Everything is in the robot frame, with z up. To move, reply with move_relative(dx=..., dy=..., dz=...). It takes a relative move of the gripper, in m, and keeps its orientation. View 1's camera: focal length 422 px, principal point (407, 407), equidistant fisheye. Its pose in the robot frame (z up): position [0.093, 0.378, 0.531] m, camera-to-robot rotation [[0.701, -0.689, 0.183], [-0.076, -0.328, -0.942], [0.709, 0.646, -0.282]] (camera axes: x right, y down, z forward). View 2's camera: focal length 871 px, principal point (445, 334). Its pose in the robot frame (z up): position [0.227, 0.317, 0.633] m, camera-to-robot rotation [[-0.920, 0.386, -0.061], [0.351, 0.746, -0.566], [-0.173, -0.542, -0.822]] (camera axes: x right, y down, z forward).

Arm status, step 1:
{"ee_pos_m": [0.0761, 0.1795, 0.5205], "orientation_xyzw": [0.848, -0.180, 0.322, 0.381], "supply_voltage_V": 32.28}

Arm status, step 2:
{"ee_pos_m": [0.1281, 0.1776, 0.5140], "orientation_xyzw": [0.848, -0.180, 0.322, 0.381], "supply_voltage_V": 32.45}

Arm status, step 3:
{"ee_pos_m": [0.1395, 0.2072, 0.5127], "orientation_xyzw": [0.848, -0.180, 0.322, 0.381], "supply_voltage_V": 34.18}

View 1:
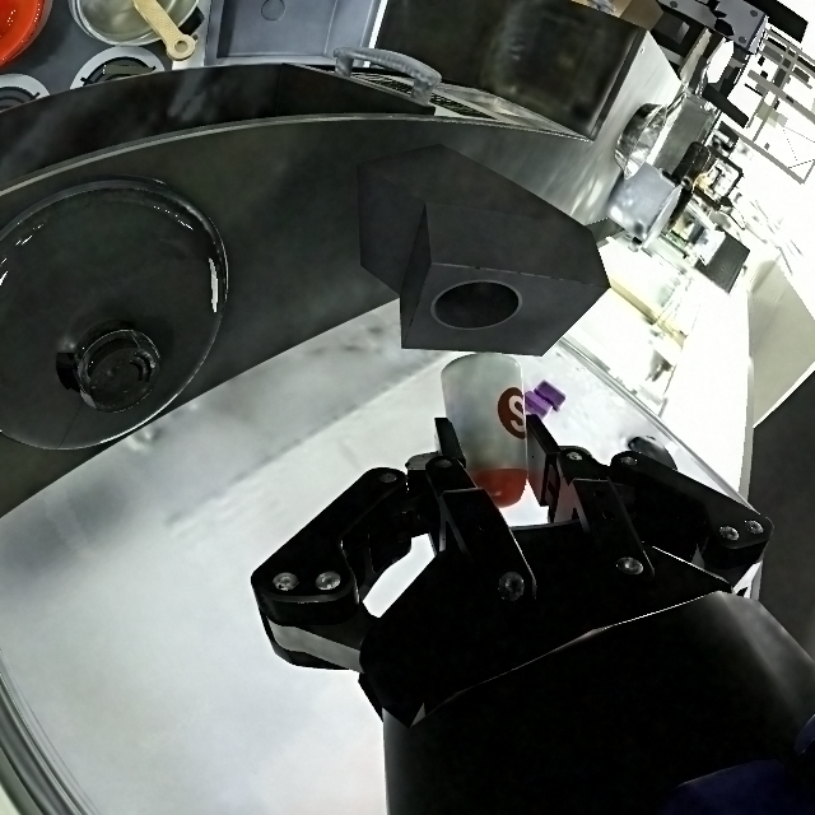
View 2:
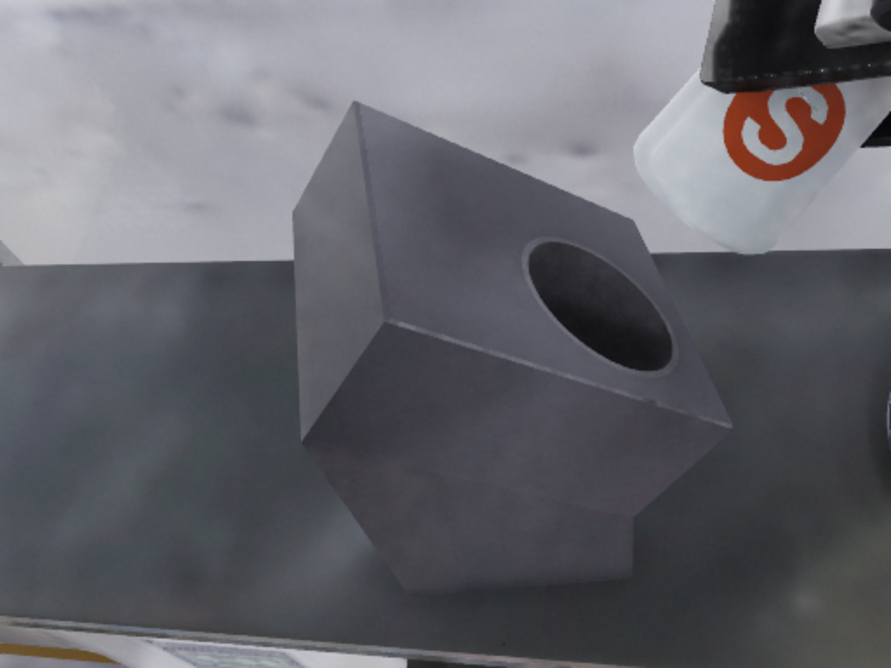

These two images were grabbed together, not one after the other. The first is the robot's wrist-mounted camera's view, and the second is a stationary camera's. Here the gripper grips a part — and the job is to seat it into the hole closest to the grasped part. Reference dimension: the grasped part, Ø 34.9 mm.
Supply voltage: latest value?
34.18 V
